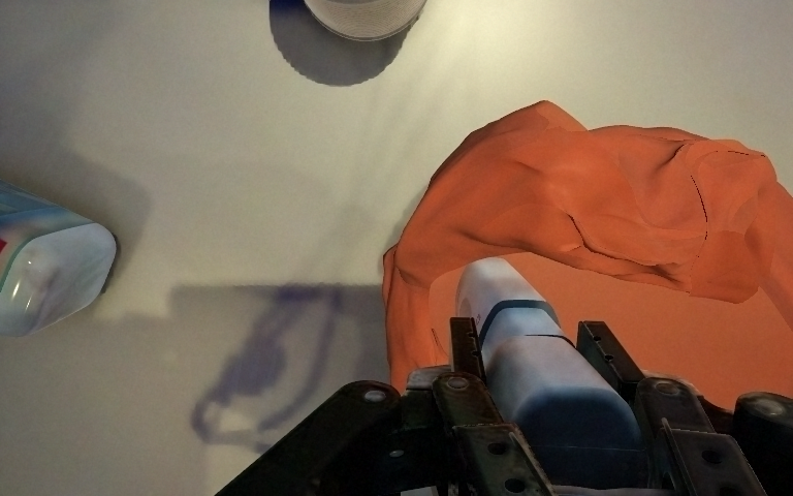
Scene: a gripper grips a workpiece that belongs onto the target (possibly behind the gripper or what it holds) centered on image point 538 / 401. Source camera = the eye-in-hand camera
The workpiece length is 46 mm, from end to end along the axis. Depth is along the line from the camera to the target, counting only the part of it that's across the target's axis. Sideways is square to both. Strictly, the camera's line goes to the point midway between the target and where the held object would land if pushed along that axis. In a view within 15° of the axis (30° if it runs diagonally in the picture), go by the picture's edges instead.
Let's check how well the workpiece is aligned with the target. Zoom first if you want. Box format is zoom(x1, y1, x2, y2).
zoom(410, 226, 680, 496)
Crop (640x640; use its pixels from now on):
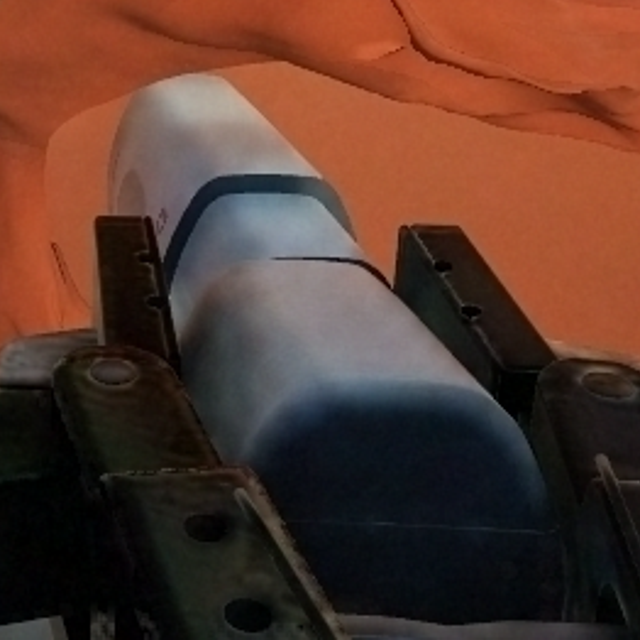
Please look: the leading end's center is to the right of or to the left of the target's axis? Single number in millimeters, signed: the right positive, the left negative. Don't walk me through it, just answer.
-3.6
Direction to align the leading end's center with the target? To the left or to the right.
Right
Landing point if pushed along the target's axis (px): (276, 427)
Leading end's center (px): (286, 449)
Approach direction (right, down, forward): [0.01, -0.18, 0.98]
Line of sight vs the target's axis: 29 deg
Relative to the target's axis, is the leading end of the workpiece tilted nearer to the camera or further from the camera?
Further
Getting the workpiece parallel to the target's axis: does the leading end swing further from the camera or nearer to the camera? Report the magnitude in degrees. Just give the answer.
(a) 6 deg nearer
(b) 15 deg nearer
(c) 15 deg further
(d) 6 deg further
a
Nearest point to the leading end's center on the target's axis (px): (315, 437)
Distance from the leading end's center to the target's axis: 3.6 mm
